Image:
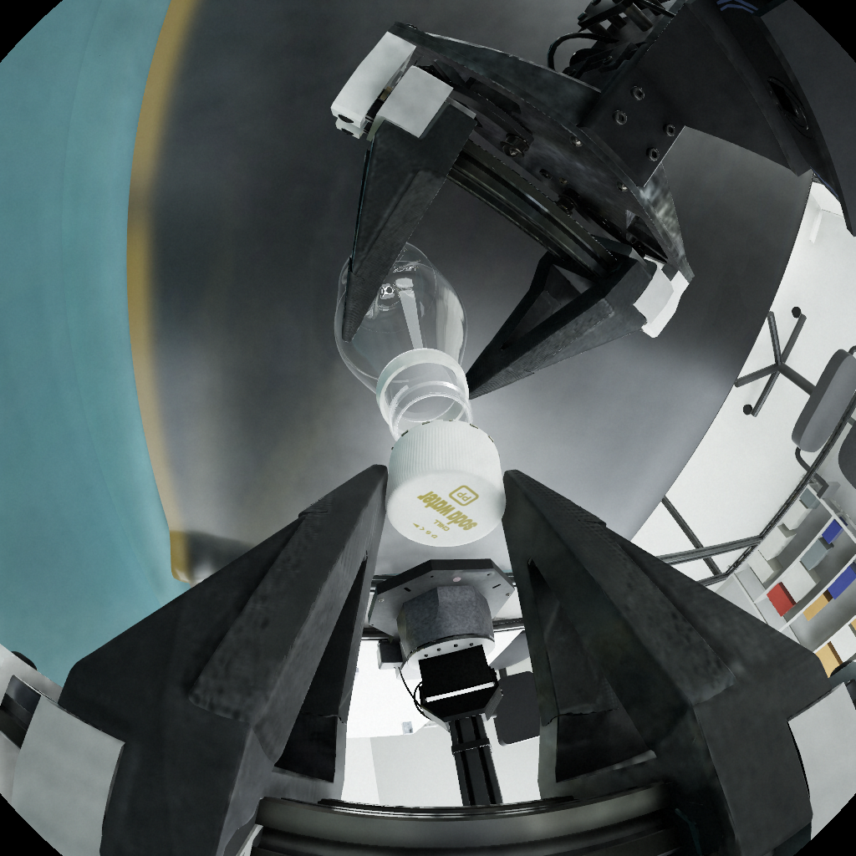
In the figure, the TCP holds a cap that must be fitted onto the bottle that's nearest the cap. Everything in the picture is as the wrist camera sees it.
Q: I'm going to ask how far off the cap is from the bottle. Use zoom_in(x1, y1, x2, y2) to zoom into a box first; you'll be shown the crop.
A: zoom_in(340, 360, 520, 540)
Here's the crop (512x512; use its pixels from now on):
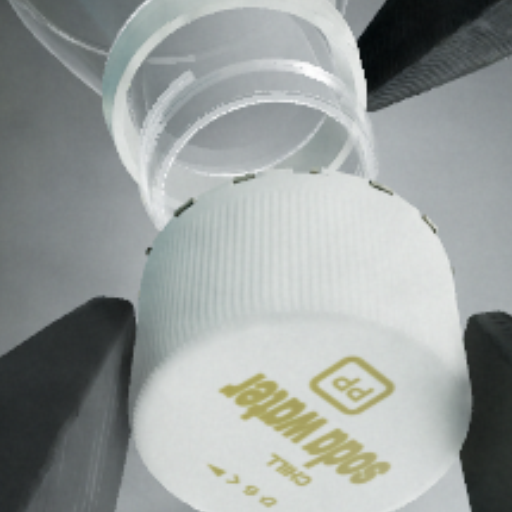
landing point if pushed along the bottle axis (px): (269, 209)
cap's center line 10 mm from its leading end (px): (298, 367)
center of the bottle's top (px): (266, 191)
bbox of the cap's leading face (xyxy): [140, 165, 452, 399]
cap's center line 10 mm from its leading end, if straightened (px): (319, 364)
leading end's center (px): (296, 293)
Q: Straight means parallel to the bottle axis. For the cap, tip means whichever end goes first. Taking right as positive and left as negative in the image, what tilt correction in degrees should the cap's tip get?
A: -10.7°
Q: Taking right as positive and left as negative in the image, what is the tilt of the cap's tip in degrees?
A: 10.7°
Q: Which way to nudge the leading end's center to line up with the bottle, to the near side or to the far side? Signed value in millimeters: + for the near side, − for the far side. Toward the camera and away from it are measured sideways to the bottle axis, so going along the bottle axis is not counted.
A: 2
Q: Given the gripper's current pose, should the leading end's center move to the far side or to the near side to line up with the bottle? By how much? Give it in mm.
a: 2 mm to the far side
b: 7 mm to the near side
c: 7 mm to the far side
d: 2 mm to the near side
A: d
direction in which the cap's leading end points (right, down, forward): [0.01, -0.60, 0.80]
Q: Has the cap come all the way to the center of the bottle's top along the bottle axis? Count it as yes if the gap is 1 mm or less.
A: no
